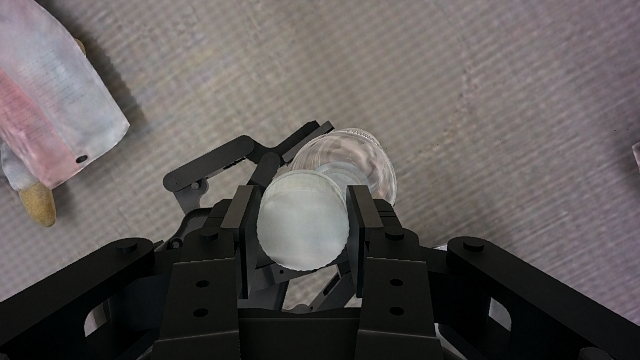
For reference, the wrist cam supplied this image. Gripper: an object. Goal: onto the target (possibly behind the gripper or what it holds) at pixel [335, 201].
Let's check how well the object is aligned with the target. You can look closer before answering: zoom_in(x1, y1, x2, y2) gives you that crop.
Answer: zoom_in(230, 120, 410, 300)
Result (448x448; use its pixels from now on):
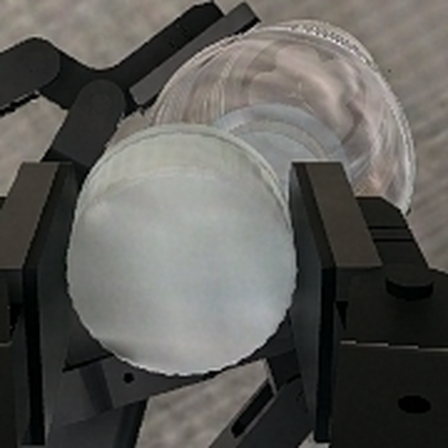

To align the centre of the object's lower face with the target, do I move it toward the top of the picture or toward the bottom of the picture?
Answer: down

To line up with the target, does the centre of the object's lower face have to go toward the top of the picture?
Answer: no

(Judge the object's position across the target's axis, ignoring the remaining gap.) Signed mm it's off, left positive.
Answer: 9 mm

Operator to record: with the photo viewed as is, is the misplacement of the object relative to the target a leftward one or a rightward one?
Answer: Leftward

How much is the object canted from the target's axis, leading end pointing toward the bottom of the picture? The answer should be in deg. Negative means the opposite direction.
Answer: -11.9

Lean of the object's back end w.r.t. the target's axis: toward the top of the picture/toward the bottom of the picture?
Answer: down

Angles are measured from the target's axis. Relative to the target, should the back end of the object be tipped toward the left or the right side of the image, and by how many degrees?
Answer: Toward the left side, 6.1 degrees

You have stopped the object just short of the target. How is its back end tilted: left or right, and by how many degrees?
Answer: Right, 6.1°

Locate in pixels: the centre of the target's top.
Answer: [261, 203]

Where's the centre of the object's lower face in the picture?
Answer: [182, 226]

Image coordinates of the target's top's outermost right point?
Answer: [335, 204]

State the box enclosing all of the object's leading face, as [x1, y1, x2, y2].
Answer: [75, 122, 290, 323]

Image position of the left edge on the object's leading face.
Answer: [73, 229]

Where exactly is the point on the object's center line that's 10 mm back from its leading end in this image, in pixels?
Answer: [181, 256]

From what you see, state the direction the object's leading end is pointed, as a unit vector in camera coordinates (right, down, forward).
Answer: [-0.01, -0.33, 0.94]

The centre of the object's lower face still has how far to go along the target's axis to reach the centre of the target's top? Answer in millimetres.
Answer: Unclear from nearly end-on: roughly 21 to 41 mm. A look from the side would help.

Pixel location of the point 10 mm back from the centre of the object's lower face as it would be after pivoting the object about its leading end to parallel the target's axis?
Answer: [172, 241]

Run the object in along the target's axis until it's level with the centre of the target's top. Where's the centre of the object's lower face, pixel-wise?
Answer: [209, 187]
